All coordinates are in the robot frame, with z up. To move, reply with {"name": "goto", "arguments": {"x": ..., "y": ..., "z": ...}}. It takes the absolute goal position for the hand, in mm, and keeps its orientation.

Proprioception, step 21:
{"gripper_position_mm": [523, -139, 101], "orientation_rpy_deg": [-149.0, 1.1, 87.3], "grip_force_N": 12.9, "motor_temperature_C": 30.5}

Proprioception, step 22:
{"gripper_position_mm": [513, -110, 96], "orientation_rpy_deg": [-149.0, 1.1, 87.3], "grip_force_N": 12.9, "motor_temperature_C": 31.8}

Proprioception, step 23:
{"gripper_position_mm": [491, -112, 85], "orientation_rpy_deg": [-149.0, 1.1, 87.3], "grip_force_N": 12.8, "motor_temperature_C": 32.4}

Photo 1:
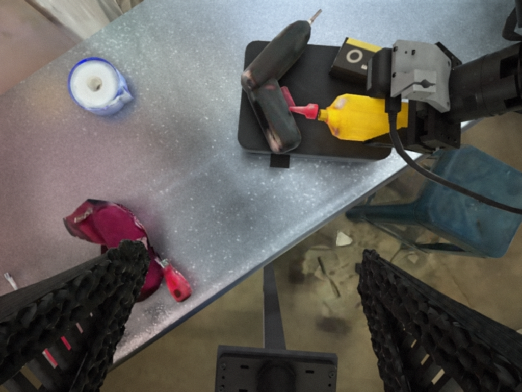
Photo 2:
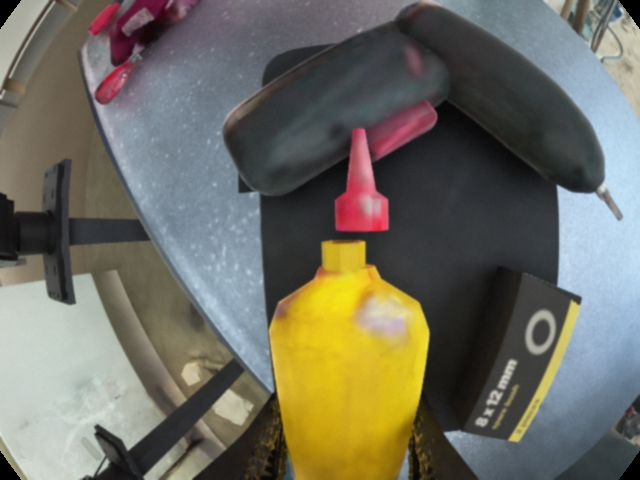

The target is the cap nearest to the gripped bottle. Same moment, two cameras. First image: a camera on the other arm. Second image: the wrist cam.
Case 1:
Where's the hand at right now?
[491, -112, 85]
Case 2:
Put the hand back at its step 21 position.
{"name": "goto", "arguments": {"x": 523, "y": -139, "z": 101}}
